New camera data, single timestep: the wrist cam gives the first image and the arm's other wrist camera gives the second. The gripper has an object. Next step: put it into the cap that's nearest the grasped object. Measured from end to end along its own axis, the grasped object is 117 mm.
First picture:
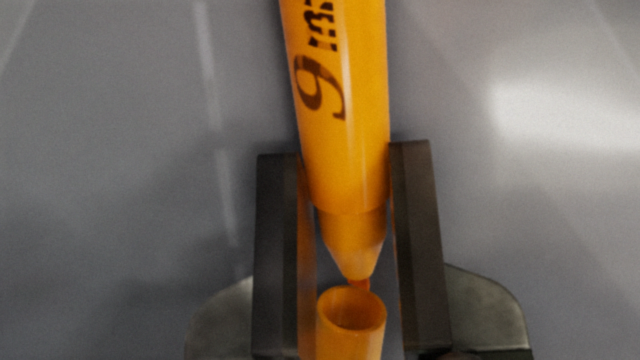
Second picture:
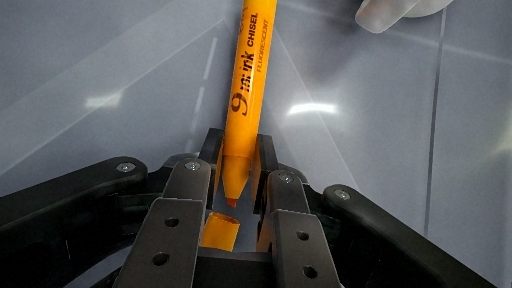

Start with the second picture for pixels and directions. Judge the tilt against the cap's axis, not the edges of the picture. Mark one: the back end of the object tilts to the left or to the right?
left

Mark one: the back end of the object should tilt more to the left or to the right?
right

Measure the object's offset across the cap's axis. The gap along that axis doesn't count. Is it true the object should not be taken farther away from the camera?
Yes

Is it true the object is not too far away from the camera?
No

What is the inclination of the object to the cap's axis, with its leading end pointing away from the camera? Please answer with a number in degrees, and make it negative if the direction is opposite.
2

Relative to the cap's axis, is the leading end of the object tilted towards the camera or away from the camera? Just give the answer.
Away

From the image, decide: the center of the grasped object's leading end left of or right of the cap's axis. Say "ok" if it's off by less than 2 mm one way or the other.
ok
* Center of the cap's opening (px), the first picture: [351, 308]
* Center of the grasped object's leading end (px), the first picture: [361, 287]
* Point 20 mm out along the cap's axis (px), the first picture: [363, 238]
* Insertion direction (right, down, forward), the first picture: [-0.10, 0.84, 0.53]
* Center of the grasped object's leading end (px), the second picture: [231, 207]
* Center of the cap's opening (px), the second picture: [225, 218]
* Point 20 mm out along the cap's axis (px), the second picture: [238, 180]
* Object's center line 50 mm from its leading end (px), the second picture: [245, 112]
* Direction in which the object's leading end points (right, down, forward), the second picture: [-0.13, 0.99, -0.10]
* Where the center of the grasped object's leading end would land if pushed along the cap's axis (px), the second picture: [227, 218]
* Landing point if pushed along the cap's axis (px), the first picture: [358, 306]
